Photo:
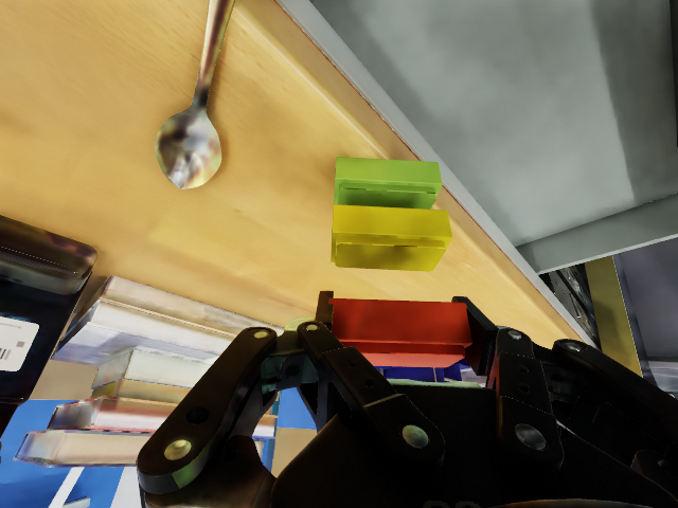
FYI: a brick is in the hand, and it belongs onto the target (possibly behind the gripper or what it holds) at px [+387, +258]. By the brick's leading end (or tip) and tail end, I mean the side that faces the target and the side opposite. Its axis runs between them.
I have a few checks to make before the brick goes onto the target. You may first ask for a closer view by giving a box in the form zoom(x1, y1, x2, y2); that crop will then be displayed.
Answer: zoom(280, 180, 470, 370)
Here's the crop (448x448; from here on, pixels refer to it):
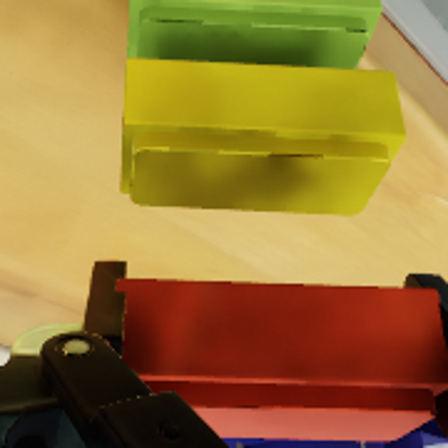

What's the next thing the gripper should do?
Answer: It's lined up and straight, so slide it straight on.

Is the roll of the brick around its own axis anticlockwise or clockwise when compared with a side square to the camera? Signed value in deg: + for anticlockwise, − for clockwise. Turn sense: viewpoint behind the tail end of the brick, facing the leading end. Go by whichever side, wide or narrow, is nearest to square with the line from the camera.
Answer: -12

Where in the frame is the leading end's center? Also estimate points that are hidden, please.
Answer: [263, 310]

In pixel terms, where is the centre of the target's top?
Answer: [254, 184]

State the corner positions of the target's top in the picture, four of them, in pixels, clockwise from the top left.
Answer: [132, 147], [396, 160], [360, 217], [128, 206]

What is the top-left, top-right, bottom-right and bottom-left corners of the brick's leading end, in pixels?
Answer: [116, 276], [438, 287], [385, 338], [113, 330]

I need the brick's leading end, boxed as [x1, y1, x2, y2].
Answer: [113, 276, 438, 338]

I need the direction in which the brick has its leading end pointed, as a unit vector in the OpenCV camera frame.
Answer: [0.02, -0.86, 0.51]

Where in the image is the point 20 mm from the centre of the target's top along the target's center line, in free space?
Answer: [258, 261]

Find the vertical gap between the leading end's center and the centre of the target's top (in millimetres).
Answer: 32

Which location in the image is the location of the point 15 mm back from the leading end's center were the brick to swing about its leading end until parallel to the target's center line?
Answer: [267, 380]

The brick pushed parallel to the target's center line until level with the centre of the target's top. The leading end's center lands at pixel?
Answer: [255, 184]

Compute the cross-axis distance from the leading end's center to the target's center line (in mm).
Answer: 0
